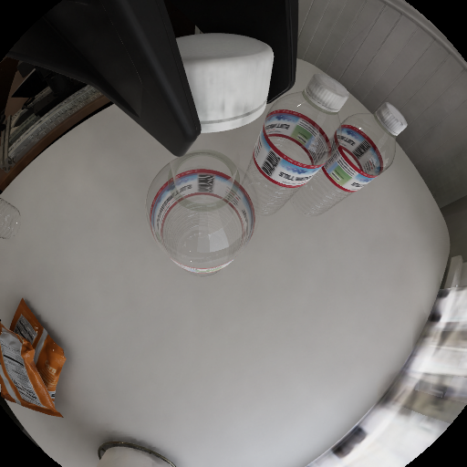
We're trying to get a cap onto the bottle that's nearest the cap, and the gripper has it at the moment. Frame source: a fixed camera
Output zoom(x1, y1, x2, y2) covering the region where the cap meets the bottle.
zoom(100, 20, 350, 270)
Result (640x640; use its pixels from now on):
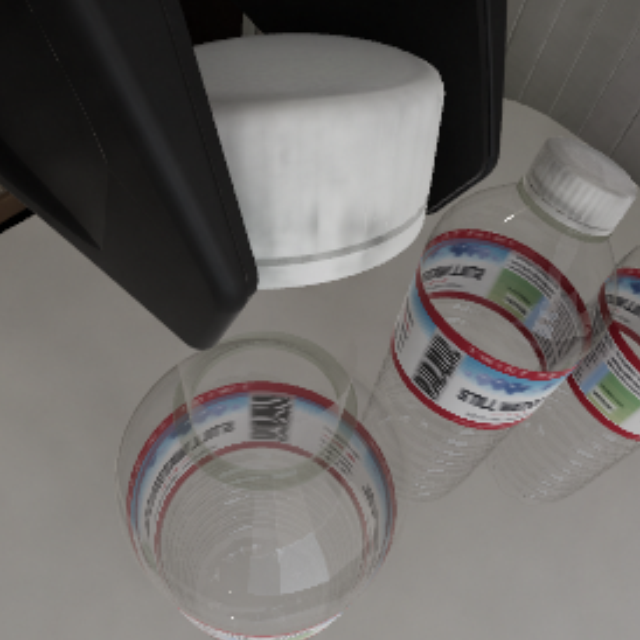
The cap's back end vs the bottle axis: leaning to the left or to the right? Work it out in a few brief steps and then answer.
Bottom at (277, 199)
10 mm back along its center line: (272, 109)
If it were straight, that would be at (284, 113)
The difference has a component of 12.7 px to the left
At about 11.88 px/mm, that's 12.7 / 11.88 = 1.1 mm
Its back end leans asin(1.1 / 10) = 6° that way, so its bottom points to the right
Answer: Left
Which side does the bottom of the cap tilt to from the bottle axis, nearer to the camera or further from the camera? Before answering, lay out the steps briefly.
If it were straight, the cap would be seen about 54° from end-on
It's seen about 60° from end-on
Its back end leans 60 - 54 = 6° further from the camera, so its bottom points nearer to the camera
Answer: Nearer
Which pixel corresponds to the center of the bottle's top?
(265, 400)
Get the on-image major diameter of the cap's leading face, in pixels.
292 px
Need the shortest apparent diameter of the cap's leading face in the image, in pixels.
143 px
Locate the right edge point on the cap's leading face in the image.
(424, 201)
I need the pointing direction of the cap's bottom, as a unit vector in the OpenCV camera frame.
[-0.03, 0.36, 0.93]
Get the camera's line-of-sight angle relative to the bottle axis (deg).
32 deg
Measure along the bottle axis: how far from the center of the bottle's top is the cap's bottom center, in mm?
38.4 mm
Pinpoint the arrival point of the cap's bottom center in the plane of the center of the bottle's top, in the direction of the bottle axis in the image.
(266, 400)
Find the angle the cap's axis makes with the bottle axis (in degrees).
8 deg
